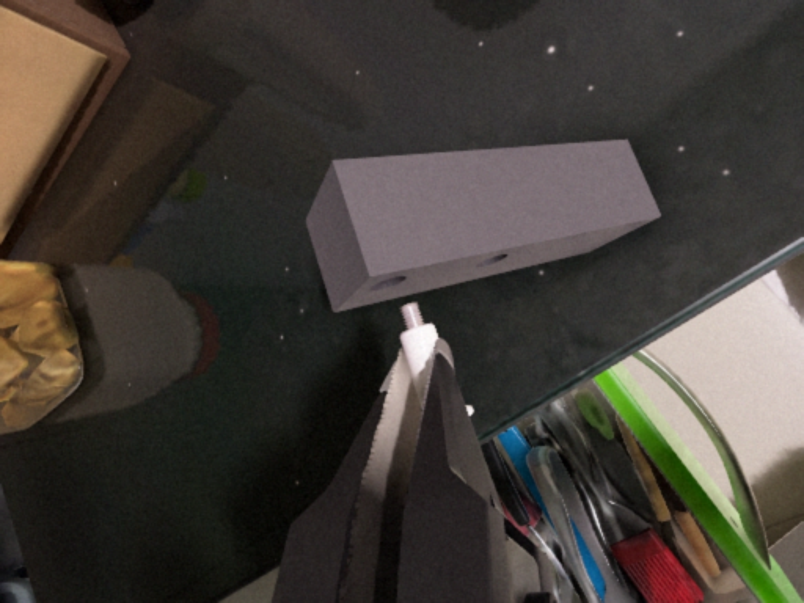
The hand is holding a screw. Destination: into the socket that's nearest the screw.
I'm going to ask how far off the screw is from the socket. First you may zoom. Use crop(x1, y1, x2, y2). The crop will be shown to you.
crop(310, 220, 480, 390)
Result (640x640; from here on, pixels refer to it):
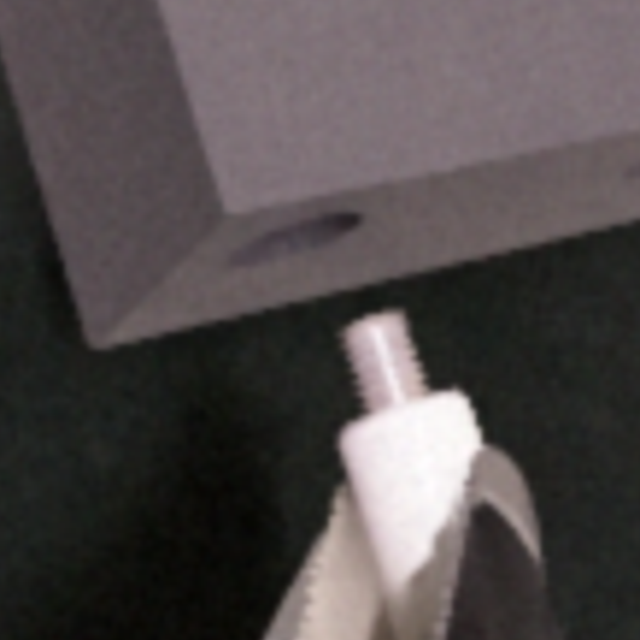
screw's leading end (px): (369, 318)
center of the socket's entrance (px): (293, 241)
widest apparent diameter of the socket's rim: 145 px
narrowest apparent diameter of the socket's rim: 30 px
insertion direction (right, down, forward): [-0.31, -0.94, 0.16]
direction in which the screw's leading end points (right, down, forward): [-0.31, -0.94, 0.14]
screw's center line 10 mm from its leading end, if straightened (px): (429, 501)
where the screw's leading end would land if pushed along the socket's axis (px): (329, 196)

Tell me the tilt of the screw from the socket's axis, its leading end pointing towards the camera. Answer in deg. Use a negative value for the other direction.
1

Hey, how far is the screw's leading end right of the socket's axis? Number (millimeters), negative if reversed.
2.6

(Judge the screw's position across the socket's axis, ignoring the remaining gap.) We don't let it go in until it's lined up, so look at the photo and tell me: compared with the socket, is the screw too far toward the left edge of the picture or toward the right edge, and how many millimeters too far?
Toward the right edge, 2.6 mm

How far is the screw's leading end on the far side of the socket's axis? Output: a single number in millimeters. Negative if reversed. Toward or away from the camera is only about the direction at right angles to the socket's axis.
-8.0
